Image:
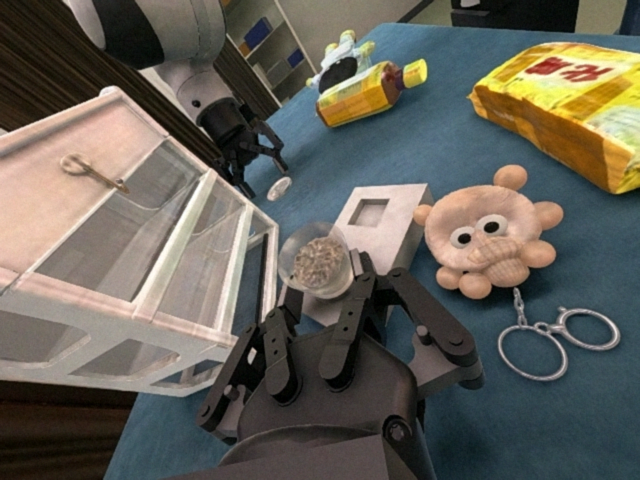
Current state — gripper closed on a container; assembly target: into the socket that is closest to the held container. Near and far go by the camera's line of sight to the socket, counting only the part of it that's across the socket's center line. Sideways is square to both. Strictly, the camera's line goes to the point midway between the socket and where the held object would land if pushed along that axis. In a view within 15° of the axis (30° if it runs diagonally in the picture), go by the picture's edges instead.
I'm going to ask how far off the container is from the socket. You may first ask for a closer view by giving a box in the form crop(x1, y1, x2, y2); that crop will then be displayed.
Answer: crop(280, 230, 380, 330)
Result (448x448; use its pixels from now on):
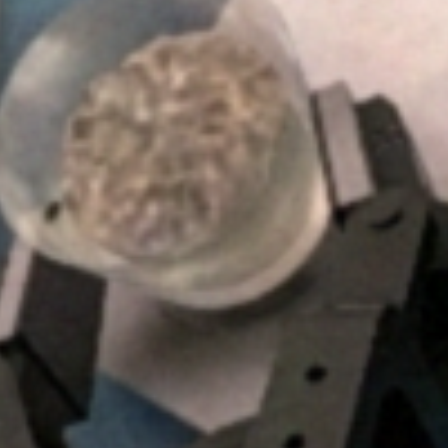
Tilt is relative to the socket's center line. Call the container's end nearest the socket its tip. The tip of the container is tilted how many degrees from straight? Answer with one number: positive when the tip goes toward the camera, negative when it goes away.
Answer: -9°
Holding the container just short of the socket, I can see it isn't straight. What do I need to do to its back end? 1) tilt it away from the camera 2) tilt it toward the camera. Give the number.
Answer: 1
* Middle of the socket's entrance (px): (243, 210)
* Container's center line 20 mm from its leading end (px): (183, 153)
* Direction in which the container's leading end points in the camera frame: [0.43, 0.52, 0.74]
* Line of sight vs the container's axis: 34 degrees
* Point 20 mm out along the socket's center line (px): (190, 165)
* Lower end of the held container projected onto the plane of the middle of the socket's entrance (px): (243, 211)
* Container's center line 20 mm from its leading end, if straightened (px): (170, 148)
